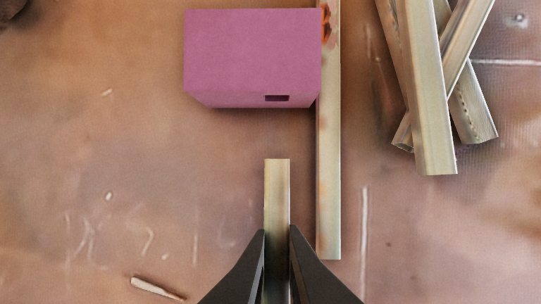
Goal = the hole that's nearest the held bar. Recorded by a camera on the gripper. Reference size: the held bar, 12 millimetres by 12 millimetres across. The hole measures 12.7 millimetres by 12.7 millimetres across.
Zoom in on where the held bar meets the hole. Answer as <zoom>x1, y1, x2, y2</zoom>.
<zoom>160, 70, 360, 270</zoom>
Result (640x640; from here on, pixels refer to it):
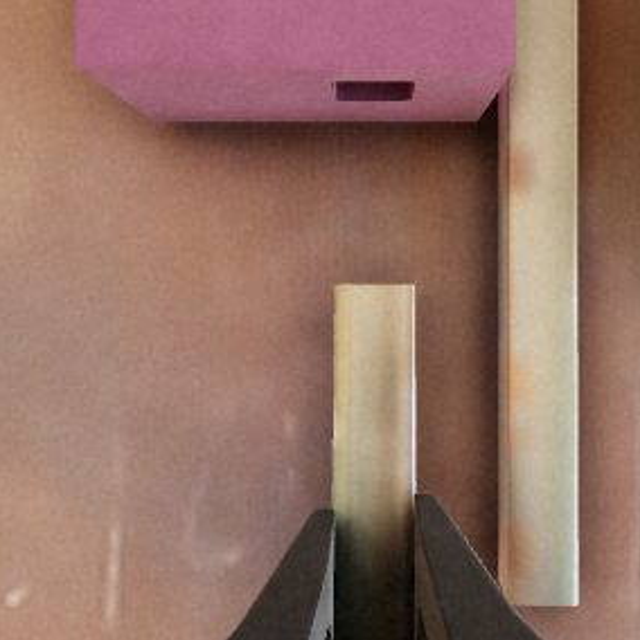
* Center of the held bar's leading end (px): (375, 289)
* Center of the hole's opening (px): (373, 91)
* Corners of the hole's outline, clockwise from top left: (330, 81), (415, 81), (411, 100), (335, 100)
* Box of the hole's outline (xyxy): [330, 81, 415, 100]
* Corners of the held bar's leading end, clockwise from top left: (334, 284), (416, 284), (413, 293), (339, 293)
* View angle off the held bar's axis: 83.4°
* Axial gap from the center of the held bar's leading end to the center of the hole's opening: 31.3 mm
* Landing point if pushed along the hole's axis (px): (376, 88)
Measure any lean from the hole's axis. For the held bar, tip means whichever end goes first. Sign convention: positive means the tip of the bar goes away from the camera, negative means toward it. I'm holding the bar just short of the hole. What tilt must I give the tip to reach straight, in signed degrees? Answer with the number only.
-7.7
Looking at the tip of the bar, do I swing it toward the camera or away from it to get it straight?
Toward
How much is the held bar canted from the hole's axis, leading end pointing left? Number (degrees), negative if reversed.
-0.1
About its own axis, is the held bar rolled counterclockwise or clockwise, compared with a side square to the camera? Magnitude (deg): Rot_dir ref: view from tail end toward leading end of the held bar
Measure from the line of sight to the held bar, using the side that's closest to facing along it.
Counterclockwise, 0.6°
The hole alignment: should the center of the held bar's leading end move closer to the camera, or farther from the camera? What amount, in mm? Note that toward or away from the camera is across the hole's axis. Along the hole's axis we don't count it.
Farther, 1.9 mm
